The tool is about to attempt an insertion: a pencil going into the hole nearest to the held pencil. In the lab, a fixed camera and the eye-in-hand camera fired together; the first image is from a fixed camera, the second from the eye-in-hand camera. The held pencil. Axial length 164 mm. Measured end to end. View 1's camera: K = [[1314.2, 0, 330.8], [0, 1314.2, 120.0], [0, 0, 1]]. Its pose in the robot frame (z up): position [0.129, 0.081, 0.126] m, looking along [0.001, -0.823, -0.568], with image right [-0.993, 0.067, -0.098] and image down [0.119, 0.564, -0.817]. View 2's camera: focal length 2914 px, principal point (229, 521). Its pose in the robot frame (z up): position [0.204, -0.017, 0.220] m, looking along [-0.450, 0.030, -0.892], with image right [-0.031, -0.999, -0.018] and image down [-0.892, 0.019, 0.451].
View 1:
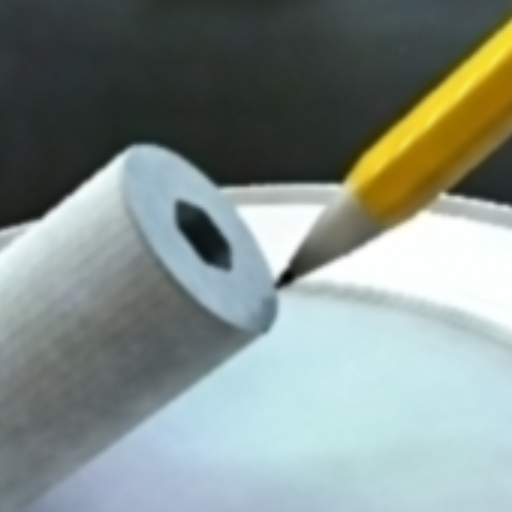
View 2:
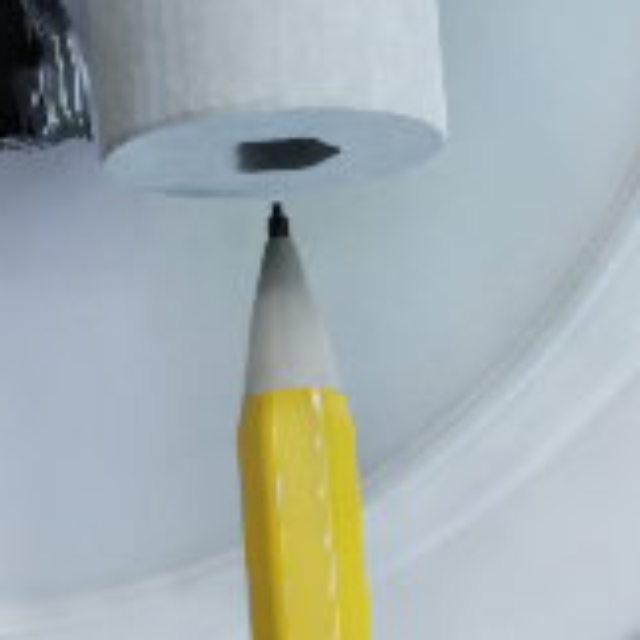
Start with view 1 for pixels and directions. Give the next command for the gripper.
Swing the pencil's back end 5° toward the bottom of the picture and 3° to the far side, pivoting on its leading end. Shift the pencil 8.1 mm toward the top of the picture and 5.0 mm to the near side. Then push it straight in.
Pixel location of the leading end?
(276, 287)
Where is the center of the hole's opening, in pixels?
(203, 235)
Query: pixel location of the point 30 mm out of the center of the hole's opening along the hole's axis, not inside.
(454, 41)
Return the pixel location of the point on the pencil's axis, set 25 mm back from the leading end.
(463, 121)
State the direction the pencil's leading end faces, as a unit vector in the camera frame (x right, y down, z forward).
[-0.70, 0.64, 0.32]
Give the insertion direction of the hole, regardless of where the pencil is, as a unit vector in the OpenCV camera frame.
[-0.76, 0.59, 0.27]
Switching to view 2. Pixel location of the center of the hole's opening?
(273, 155)
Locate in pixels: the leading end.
(276, 203)
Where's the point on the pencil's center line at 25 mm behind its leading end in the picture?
(305, 577)
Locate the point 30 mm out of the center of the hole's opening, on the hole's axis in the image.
(311, 636)
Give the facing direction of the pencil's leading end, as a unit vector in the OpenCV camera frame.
[-0.07, -0.97, 0.23]
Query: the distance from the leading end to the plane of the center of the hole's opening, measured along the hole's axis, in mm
0.7 mm
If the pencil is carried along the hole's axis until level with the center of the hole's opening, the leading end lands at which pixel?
(275, 193)
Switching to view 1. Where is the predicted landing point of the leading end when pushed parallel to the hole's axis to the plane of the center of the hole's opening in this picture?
(270, 291)
